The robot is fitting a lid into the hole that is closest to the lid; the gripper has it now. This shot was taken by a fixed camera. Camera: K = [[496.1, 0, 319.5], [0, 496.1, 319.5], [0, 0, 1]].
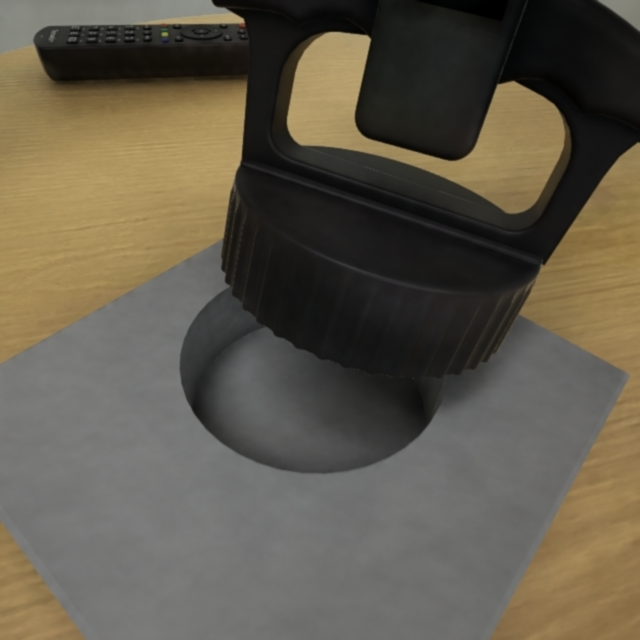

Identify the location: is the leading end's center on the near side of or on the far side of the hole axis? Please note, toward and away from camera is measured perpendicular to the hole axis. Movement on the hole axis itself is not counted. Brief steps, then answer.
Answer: Leading end at [364, 281], hole at [315, 351]
Gap along the axis ≈ 23.6 mm
Pushed straight in, it lands at [353, 345]
Its miss has a component of 11.2 px to the far side
Scale that way ≈ 2.76 px/mm
Offset = 11.2 / 2.76 = 4.1 mm
Answer: Far side

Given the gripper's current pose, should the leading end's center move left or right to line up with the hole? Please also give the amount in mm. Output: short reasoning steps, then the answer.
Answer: Leading end at [364, 281], hole at [315, 351]
Gap along the axis ≈ 23.6 mm
Pushed straight in, it lands at [353, 345]
Its miss has a component of 37.5 px right
Scale that way ≈ 3.65 px/mm
Offset = 37.5 / 3.65 = 10.3 mm
Answer: 10.3 mm left

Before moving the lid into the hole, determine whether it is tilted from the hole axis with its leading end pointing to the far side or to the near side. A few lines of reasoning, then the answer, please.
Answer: If it were straight, the lid would be seen about 49° from end-on
It's seen about 61° from end-on
Its upper end leans 61 - 49 = 12° to the far side, so its leading end points to the near side
Answer: Near side

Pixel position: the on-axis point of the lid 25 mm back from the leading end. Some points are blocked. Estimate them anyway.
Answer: [397, 184]

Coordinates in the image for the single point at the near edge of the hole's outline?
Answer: [295, 473]

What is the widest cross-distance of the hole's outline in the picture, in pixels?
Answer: 267

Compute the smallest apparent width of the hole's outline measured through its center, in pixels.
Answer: 205

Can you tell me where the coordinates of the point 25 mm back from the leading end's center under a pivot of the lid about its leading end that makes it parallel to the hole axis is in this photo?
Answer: [379, 190]

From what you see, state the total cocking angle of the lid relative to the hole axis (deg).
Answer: 14
